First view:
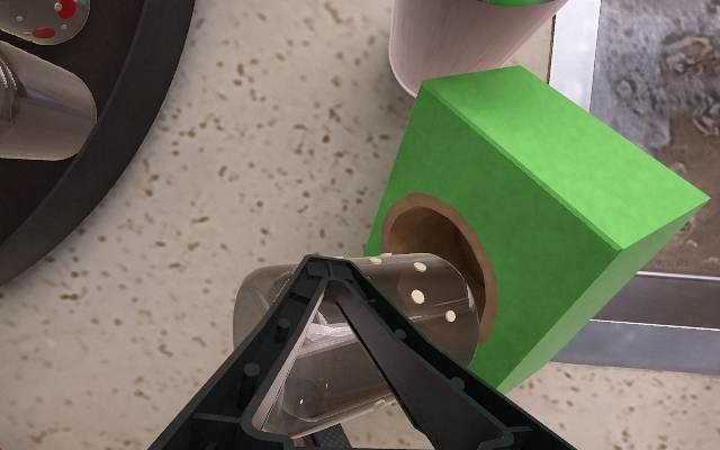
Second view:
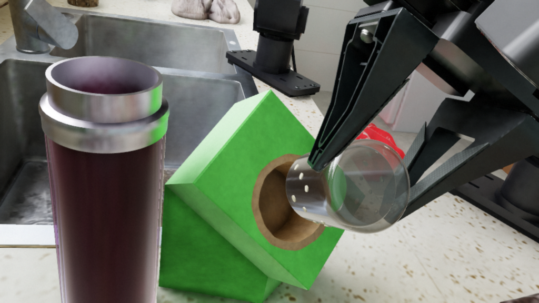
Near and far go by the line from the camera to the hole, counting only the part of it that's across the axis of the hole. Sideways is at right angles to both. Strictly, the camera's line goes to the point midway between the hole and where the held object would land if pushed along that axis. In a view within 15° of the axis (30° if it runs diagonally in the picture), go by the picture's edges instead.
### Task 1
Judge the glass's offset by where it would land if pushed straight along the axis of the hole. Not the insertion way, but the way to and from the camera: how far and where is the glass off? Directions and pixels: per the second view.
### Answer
10.2 mm too far from the camera
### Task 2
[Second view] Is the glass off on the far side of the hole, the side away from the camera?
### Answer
Yes
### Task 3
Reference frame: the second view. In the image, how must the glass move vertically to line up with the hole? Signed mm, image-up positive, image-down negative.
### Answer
-9.7 mm
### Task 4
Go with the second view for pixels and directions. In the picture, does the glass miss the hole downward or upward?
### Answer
It misses upward in the picture.
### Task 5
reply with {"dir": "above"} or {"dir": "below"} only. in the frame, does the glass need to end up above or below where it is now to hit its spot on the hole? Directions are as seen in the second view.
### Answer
{"dir": "below"}
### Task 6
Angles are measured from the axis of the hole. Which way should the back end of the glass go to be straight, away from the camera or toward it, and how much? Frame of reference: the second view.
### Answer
Away from the camera, 13 degrees.
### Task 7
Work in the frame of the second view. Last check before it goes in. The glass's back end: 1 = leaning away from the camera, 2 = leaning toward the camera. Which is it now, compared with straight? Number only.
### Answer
2
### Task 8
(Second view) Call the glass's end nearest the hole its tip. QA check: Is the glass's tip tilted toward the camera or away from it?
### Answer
The tip is tilted 13° away from the camera.
